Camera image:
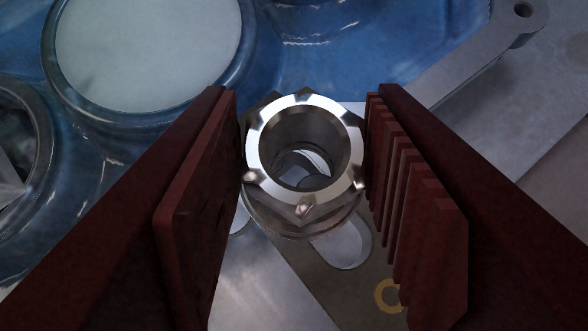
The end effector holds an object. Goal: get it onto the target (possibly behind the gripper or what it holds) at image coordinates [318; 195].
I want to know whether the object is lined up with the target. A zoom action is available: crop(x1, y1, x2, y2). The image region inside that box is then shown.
crop(190, 80, 370, 260)
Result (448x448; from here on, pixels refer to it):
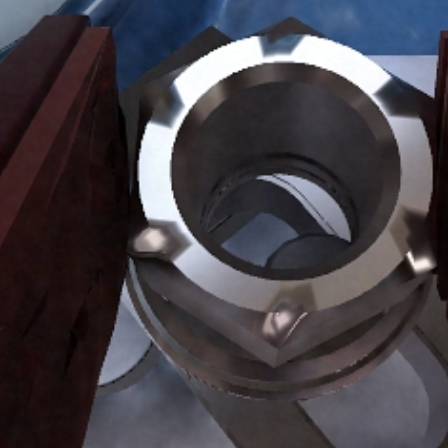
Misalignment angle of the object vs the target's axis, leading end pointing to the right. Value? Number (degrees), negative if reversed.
-1
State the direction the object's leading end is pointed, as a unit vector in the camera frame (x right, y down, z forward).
[0.00, 0.27, 0.96]
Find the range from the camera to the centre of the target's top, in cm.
10.1 cm
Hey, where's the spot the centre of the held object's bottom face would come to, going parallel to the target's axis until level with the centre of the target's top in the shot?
[276, 270]
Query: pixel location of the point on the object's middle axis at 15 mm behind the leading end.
[282, 203]
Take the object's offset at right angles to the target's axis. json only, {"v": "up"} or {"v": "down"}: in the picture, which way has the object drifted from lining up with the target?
{"v": "up"}
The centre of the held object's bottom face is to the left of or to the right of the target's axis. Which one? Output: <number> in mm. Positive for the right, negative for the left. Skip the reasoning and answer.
-5
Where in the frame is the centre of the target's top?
[320, 287]
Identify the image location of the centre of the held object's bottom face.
[278, 243]
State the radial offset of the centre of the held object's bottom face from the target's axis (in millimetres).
5
